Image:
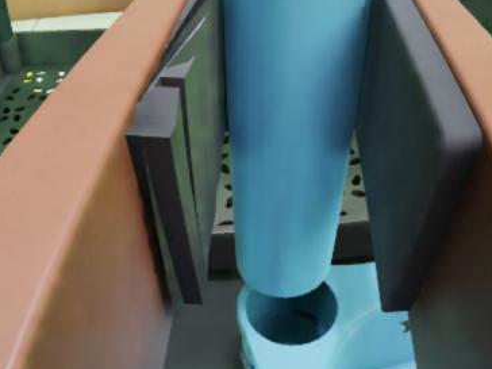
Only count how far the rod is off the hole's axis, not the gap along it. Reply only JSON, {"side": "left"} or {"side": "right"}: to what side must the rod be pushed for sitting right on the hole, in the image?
{"side": "right"}
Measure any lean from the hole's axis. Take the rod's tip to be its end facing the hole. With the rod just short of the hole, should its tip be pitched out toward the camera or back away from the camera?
Back away from the camera
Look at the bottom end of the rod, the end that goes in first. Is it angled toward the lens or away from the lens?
toward
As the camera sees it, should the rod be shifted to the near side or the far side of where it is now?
the near side
